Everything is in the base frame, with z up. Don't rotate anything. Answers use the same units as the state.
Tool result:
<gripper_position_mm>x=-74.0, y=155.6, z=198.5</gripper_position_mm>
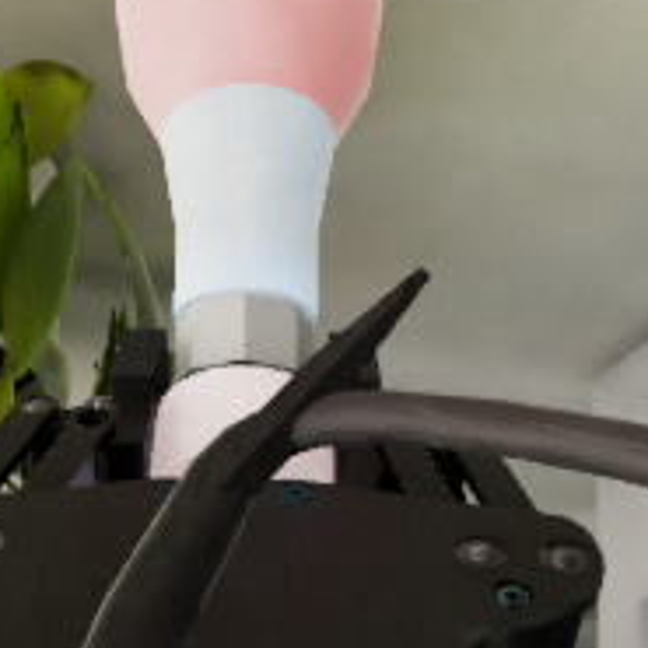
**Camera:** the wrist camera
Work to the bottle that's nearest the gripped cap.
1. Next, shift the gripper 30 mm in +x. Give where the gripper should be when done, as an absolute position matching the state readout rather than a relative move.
x=-44.0, y=155.6, z=198.5
